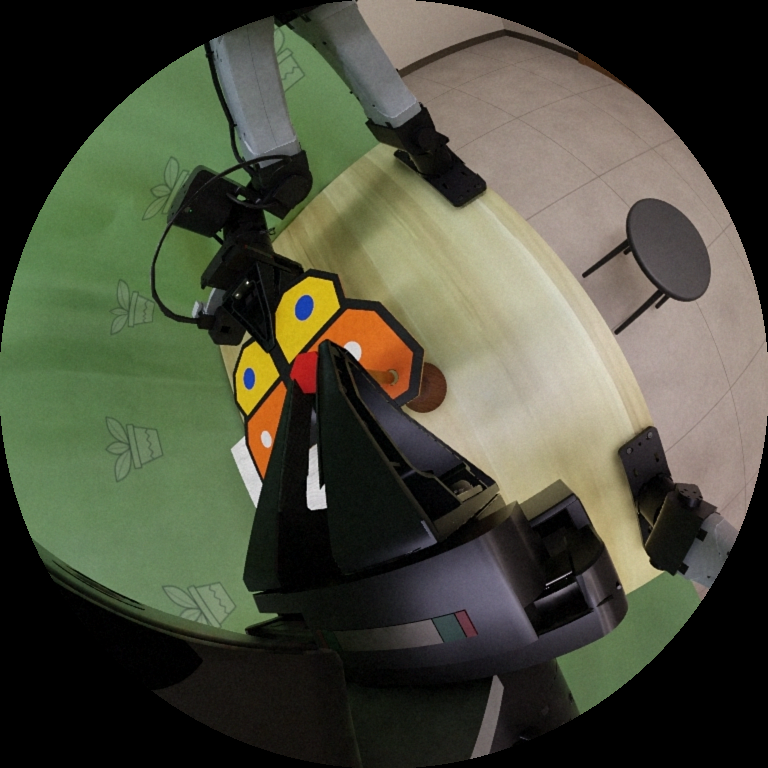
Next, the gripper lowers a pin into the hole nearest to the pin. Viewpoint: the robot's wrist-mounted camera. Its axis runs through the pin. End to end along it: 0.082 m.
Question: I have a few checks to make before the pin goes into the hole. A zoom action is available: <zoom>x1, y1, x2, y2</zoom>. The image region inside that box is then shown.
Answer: <zoom>330, 310, 430, 410</zoom>
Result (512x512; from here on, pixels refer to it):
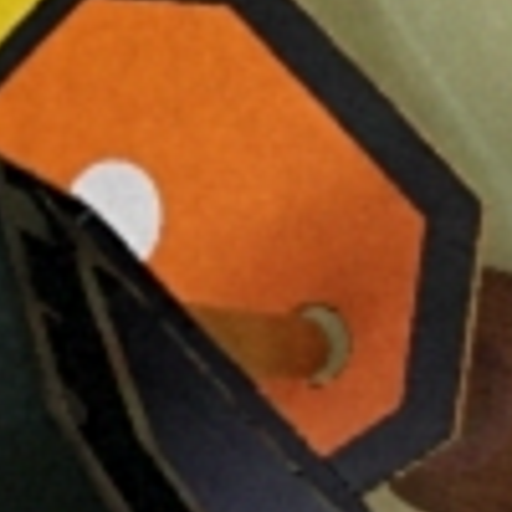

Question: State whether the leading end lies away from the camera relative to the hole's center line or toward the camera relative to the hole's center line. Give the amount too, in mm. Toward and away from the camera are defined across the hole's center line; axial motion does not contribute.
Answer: Away, 0.7 mm

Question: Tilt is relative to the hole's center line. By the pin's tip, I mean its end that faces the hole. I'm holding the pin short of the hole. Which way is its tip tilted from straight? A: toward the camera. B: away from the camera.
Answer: B

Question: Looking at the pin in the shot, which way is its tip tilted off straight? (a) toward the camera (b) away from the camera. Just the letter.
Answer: b

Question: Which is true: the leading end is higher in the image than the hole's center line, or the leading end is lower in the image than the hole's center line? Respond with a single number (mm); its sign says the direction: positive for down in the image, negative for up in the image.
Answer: +0.5

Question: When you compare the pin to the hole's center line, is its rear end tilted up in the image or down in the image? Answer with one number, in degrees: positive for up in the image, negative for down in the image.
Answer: +1.5

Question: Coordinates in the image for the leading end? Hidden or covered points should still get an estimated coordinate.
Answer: (305, 348)

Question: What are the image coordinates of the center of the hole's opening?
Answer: (312, 344)

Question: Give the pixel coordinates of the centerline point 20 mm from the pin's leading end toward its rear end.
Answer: (238, 344)

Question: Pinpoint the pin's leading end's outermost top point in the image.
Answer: (305, 316)

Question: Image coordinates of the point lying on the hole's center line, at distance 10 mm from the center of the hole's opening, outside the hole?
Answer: (276, 344)

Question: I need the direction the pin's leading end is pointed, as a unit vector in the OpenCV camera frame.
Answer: [0.39, 0.00, 0.92]

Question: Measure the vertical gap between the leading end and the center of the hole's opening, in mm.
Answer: 0.7 mm

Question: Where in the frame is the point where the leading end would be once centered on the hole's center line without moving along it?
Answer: (310, 344)

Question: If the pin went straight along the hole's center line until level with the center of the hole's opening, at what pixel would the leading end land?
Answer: (307, 348)
